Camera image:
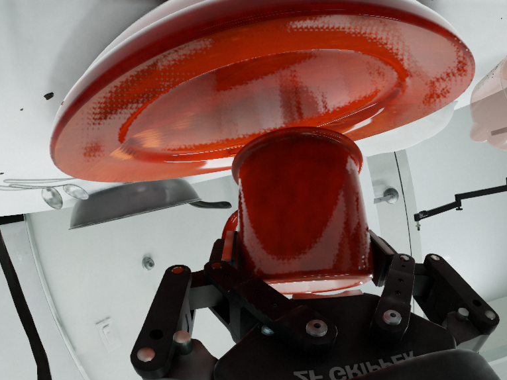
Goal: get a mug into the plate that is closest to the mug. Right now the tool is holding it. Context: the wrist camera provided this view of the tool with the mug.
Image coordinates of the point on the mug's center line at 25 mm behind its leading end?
(300, 202)
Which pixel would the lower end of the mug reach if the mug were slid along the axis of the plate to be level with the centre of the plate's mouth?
(289, 135)
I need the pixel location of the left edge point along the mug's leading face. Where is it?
(234, 177)
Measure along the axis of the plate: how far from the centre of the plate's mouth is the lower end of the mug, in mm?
25 mm
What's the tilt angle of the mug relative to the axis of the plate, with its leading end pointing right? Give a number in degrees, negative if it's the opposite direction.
8.2
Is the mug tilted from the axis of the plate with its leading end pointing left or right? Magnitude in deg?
Right, 8.2°
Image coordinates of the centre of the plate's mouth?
(257, 138)
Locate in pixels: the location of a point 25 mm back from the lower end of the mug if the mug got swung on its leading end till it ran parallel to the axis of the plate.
(305, 204)
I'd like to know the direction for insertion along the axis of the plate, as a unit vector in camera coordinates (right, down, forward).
[-0.22, -0.97, 0.00]
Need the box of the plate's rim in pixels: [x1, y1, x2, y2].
[61, 32, 442, 180]
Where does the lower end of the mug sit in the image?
(297, 170)
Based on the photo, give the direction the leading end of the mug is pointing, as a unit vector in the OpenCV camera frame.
[0.01, -0.88, 0.48]
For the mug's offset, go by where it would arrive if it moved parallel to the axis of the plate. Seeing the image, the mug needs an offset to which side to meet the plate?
The left
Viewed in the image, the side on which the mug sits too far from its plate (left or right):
Right
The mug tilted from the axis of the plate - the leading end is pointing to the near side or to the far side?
Far side
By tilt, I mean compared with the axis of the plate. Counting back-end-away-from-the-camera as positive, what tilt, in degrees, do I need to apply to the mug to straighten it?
30.5 degrees
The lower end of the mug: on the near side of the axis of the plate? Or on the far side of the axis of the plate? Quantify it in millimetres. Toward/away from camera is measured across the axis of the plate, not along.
Unclear from this view: somewhere between 6 mm to the far side and 20 mm to the far side. I'd look again from closer, or from another side.
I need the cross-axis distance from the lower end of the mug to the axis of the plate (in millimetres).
26 mm
